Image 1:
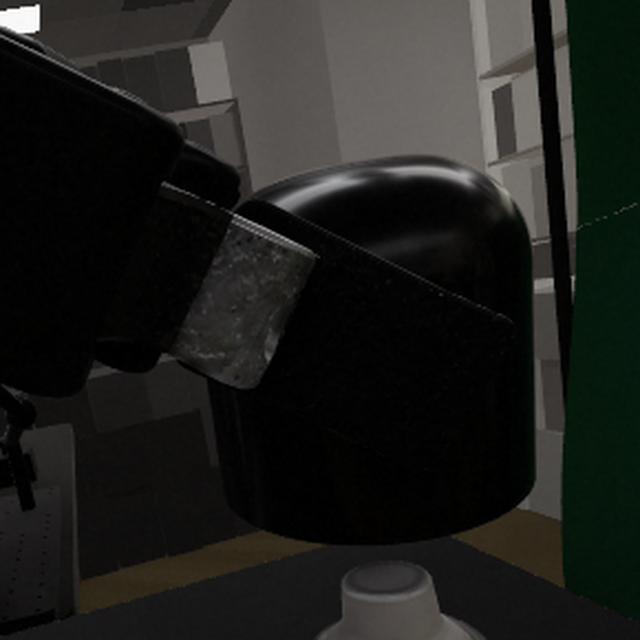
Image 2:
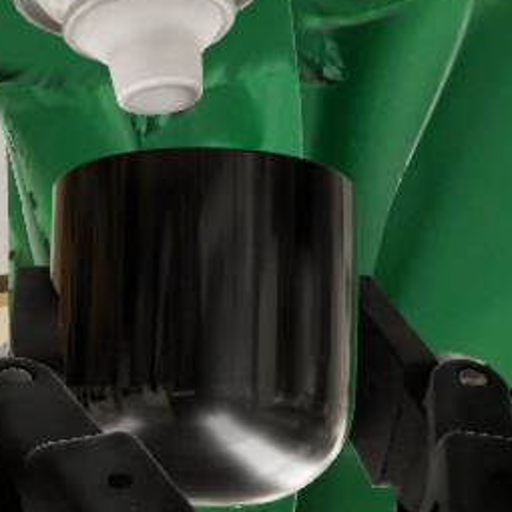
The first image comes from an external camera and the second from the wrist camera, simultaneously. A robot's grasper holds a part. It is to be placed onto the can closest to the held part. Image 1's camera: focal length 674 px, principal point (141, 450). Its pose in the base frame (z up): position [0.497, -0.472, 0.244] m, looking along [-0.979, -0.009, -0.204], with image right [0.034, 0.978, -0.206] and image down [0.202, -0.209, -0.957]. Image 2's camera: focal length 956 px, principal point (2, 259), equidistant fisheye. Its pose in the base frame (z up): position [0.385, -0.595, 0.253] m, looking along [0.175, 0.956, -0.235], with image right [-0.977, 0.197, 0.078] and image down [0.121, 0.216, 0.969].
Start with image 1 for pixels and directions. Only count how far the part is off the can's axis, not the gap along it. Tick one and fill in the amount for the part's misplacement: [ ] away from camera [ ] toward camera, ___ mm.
Away from camera, 6 mm
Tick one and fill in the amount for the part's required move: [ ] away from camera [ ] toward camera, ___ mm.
Toward camera, 6 mm
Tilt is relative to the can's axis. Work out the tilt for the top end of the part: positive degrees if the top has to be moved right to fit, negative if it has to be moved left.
-3°
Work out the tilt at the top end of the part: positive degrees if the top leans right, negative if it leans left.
+3°
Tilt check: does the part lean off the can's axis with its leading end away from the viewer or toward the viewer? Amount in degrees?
away, 8°
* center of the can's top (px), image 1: (384, 576)
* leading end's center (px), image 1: (367, 472)
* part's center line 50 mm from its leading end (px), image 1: (343, 184)
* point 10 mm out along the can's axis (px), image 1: (377, 525)
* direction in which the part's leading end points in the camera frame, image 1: [0.19, 0.92, 0.35]
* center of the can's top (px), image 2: (160, 100)
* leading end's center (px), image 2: (205, 195)
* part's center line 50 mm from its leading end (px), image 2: (195, 486)
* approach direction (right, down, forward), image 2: [-0.08, -0.97, 0.24]
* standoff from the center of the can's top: 18 mm
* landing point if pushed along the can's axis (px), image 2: (191, 99)
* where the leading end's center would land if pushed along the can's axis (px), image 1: (381, 563)
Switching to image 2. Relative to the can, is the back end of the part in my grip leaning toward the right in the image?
No
